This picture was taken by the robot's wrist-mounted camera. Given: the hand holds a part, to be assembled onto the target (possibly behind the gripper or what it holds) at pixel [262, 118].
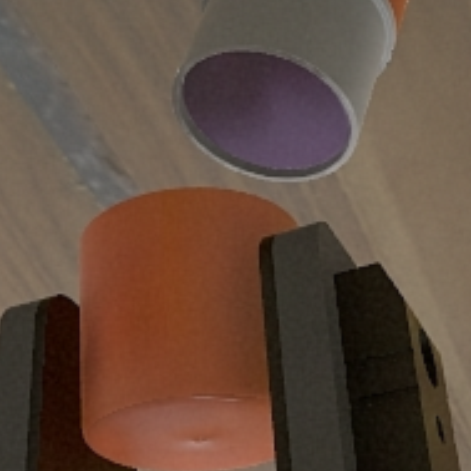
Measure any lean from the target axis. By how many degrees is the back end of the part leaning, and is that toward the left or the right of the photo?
21°, toward the right.
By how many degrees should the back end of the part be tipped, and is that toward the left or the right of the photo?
21°, toward the left.
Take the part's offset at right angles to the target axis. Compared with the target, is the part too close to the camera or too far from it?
Too far
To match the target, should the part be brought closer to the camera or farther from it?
Closer
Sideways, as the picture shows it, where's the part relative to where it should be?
Too far left
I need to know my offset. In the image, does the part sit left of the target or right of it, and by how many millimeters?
Left of it, 2.9 mm
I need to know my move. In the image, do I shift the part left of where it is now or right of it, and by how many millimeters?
Right of it, 2.9 mm
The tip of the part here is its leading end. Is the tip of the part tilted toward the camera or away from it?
toward
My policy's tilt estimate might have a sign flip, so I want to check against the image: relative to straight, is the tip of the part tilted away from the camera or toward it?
The tip is tilted toward the camera.
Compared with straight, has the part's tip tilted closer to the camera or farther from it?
Closer to the camera.
